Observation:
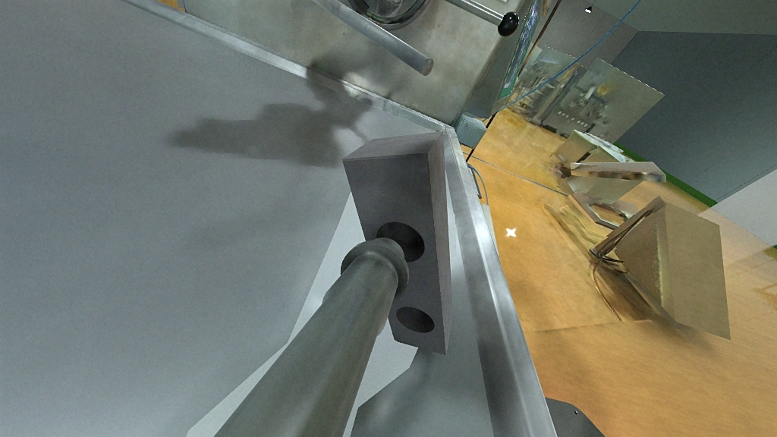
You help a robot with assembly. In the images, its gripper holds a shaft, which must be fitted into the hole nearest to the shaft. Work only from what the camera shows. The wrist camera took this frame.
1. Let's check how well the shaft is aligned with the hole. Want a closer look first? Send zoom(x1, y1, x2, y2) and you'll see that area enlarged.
zoom(150, 67, 520, 437)
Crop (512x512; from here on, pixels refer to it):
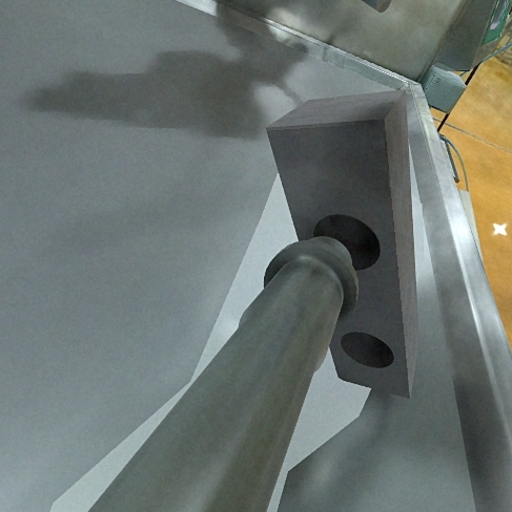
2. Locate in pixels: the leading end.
[324, 262]
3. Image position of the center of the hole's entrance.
[345, 243]
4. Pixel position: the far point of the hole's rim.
[334, 264]
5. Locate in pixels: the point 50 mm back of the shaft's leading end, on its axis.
[277, 347]
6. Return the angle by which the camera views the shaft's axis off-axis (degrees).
26°
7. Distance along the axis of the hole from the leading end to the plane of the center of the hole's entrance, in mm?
20.3 mm
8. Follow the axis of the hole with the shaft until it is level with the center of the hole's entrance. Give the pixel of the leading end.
[342, 230]
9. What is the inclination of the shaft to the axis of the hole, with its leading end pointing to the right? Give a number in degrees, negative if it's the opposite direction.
-1
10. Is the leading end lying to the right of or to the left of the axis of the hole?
left
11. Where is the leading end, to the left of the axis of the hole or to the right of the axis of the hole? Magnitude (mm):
left, 4.0 mm
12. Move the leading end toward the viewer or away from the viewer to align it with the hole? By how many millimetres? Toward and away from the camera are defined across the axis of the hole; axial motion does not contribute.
away, 5.9 mm
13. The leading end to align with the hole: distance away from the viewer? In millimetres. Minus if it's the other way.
5.9
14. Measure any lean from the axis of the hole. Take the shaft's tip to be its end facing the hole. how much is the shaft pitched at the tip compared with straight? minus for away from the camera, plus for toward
-23°
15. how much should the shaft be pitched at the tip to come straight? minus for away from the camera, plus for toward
+23°
